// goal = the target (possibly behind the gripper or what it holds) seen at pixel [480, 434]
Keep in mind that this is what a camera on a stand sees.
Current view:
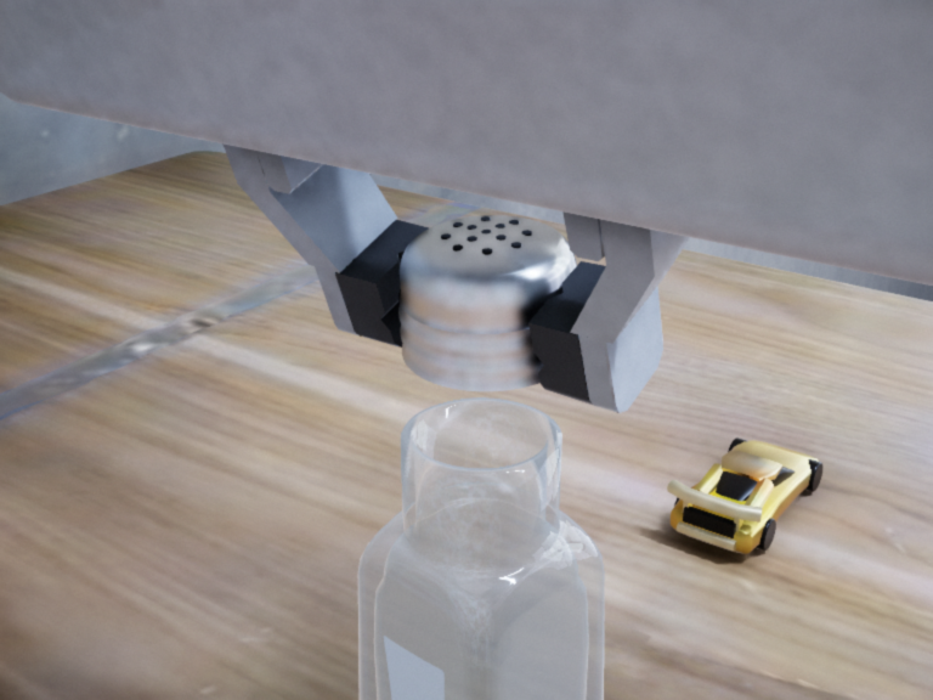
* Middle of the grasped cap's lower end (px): (491, 345)
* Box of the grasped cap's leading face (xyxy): [401, 305, 580, 391]
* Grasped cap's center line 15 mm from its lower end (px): (488, 270)
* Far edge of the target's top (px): (481, 397)
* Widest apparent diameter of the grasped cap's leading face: 179 px
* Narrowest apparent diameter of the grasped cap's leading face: 86 px
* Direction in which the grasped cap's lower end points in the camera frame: [0.05, 0.88, 0.48]
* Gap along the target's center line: 16.6 mm
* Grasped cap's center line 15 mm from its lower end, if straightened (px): (491, 268)
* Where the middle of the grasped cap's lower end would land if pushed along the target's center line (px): (491, 425)
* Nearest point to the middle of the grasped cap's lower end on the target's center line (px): (480, 353)
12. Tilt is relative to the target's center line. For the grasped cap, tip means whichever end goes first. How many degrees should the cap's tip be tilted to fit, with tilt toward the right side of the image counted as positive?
-2°
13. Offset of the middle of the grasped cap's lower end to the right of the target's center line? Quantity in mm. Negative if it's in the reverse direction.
+1.9
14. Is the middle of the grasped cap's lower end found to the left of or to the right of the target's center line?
Right
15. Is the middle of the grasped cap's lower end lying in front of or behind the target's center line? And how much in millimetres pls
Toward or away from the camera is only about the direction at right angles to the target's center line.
3.4 mm behind
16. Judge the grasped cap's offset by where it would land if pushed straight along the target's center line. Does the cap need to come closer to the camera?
Yes.
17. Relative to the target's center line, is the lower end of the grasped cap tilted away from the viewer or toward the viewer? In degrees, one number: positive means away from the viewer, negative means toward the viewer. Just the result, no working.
+4
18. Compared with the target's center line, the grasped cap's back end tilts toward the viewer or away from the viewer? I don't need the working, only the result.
Toward
